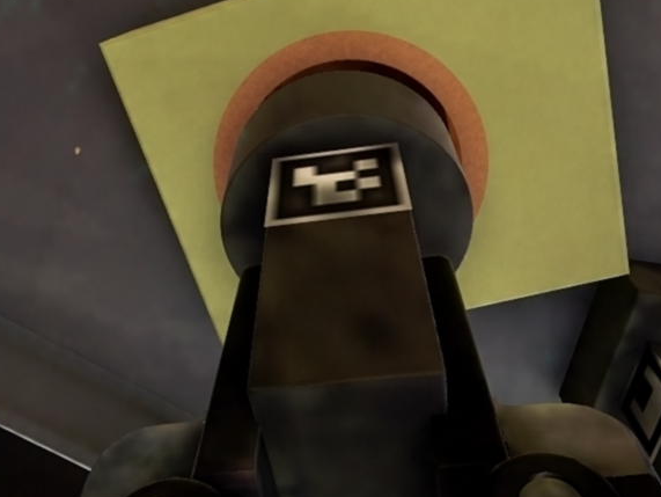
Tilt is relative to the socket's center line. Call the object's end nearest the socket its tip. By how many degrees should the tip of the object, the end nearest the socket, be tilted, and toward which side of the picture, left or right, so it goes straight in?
3° to the right
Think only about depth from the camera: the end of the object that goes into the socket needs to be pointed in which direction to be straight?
Away from the camera
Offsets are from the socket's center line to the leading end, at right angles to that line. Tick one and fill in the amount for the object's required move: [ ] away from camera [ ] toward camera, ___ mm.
Away from camera, 1.6 mm
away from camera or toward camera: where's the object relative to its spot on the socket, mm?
toward camera, 1.6 mm
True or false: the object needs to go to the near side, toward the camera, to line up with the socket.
False
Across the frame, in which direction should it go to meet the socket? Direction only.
right
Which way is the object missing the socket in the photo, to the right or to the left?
It's missing it to the left.
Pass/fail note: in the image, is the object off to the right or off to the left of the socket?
Off to the left
